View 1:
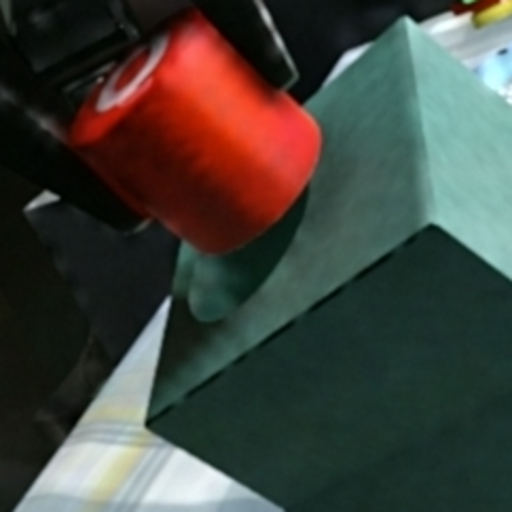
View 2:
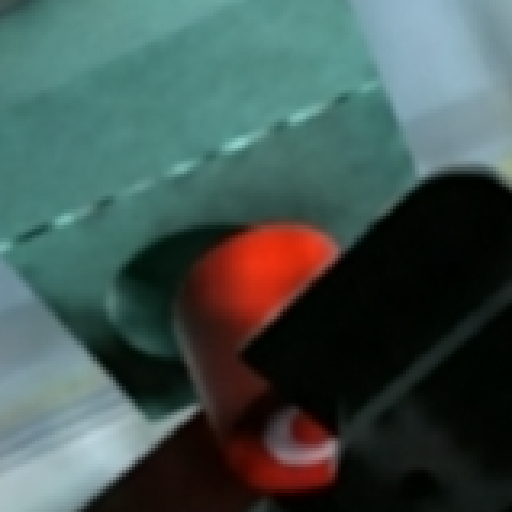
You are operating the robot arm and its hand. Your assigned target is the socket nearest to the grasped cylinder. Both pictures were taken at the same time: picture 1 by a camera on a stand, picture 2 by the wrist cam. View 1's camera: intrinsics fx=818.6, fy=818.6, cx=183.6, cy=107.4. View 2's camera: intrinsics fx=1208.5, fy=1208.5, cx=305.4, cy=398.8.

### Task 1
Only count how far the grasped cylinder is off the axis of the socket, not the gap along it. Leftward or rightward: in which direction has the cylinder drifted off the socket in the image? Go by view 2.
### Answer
Rightward

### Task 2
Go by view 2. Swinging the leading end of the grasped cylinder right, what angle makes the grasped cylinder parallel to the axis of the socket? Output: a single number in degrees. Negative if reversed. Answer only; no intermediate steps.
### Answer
7

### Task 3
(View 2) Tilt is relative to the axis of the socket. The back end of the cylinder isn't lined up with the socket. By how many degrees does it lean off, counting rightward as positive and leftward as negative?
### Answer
+7°

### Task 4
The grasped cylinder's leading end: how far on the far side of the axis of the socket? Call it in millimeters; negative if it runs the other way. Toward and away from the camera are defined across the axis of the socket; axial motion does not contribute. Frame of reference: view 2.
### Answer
-3.4

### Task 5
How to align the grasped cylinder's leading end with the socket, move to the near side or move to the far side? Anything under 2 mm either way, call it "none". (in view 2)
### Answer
far side
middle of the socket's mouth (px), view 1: (246, 237)
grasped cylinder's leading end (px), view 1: (254, 185)
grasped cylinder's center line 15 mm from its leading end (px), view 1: (192, 129)
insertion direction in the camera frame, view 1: [0.79, 0.57, 0.25]
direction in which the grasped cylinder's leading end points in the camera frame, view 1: [0.70, 0.65, 0.31]
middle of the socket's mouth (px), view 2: (206, 295)
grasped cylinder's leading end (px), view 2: (260, 296)
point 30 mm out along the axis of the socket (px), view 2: (239, 440)
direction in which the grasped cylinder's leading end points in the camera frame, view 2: [-0.34, -0.72, 0.60]
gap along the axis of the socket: 6.0 mm
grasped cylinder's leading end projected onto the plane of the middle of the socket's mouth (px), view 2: (252, 269)
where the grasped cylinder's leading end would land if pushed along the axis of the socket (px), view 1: (281, 204)

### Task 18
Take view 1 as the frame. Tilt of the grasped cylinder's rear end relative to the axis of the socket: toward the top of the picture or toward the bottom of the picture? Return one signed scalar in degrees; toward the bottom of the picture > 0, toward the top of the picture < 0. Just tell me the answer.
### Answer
-7
